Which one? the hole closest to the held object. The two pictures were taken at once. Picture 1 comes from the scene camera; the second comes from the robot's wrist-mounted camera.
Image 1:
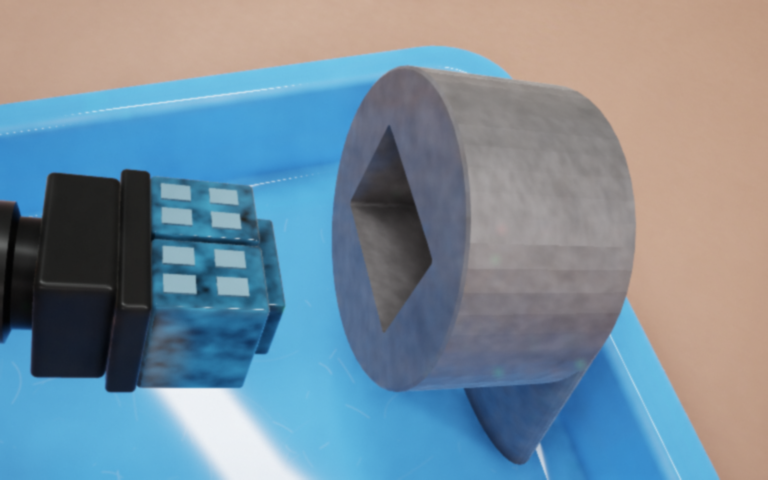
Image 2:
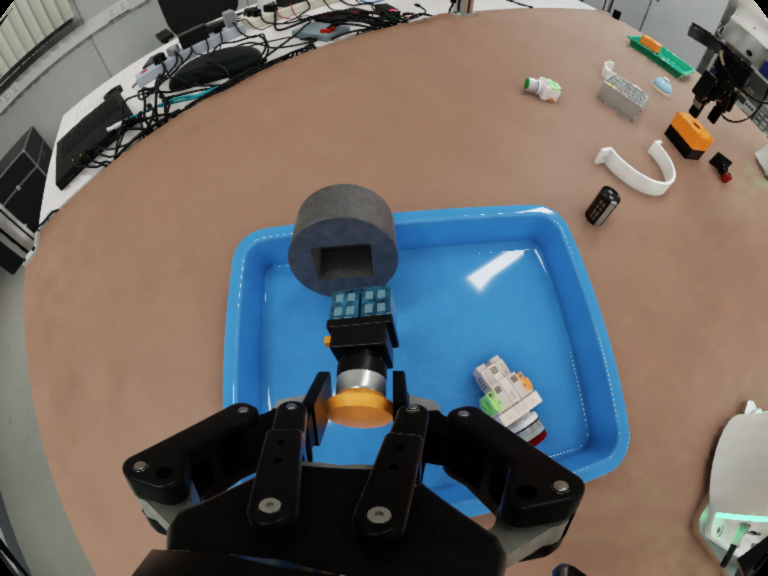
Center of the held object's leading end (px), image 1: (270, 286)
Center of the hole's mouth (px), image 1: (386, 228)
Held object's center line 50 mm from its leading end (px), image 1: (8, 271)
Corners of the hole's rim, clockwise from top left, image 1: (389, 122), (433, 261), (383, 334), (349, 202)
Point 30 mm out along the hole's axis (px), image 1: (262, 224)
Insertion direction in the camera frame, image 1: [0.91, 0.03, 0.41]
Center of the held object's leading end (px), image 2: (366, 295)
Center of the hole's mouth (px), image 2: (342, 262)
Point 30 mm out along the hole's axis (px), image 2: (341, 295)
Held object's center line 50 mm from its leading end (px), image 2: (362, 367)
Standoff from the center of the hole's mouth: 29.9 mm
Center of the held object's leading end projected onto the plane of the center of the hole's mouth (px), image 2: (365, 262)
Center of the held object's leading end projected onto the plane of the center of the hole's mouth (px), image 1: (399, 286)
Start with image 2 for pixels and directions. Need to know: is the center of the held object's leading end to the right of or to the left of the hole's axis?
Right
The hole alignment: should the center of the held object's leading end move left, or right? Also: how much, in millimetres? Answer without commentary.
Left, 15.3 mm
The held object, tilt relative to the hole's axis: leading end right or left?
Right
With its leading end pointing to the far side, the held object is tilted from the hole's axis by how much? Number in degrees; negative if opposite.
0
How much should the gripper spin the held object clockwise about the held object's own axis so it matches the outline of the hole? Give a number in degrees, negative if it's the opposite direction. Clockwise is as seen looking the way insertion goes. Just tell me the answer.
7
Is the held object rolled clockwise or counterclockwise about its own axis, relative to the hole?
Counterclockwise
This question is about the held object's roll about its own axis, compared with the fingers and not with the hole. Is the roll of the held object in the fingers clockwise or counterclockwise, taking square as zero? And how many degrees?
Counterclockwise, 9°
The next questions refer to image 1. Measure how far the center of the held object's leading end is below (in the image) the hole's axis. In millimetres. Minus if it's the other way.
13.3
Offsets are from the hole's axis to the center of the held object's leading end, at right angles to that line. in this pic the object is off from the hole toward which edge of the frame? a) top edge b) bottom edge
b
